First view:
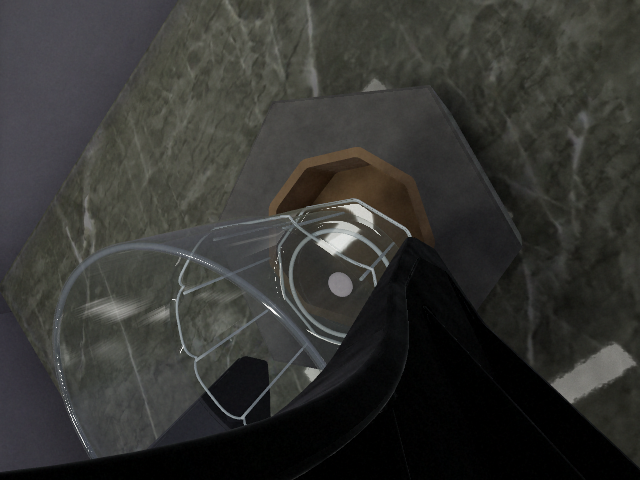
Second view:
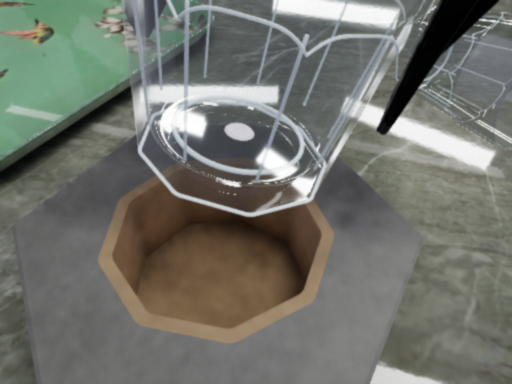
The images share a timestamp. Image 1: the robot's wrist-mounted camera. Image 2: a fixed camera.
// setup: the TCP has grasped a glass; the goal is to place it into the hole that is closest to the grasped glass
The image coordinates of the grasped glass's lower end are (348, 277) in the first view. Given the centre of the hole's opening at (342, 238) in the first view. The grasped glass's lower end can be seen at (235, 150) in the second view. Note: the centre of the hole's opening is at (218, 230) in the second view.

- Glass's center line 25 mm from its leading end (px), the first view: (320, 303)
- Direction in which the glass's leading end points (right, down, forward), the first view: [0.43, -0.28, 0.86]
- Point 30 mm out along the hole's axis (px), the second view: (214, 167)
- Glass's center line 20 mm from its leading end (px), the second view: (246, 98)
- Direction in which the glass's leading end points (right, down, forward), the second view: [-0.21, 0.74, 0.64]
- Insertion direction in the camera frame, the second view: [-0.02, 0.70, 0.71]
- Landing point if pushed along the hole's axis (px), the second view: (236, 197)
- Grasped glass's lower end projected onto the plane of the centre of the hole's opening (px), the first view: (366, 268)

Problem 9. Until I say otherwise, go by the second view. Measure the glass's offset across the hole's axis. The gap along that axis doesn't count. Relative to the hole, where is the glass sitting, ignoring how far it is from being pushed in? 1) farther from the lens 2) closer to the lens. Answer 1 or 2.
1

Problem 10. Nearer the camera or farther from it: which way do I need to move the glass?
Nearer the camera.

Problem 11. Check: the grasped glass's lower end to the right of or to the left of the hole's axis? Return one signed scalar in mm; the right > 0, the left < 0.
6.9

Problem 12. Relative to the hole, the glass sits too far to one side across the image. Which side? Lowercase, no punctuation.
right

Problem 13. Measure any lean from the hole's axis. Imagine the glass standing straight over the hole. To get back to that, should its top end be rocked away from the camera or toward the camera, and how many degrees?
Toward the camera, 4 degrees.

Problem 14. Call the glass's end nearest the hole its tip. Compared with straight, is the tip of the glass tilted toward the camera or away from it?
The tip is tilted 4° toward the camera.
